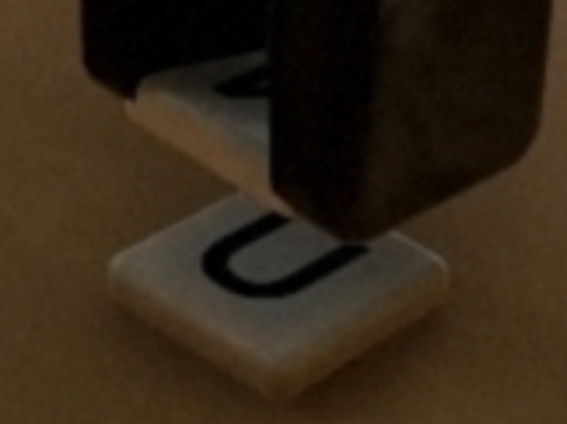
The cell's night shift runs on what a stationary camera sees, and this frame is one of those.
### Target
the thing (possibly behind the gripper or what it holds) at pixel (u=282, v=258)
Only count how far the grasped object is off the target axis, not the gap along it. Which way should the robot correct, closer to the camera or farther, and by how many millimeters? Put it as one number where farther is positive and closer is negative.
-3.5 mm
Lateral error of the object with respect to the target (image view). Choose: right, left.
Right
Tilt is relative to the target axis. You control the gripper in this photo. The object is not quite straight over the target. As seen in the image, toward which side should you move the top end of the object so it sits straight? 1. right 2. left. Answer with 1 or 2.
2
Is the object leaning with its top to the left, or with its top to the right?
Top to the right
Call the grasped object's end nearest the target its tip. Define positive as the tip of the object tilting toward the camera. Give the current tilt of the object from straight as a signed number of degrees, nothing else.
7
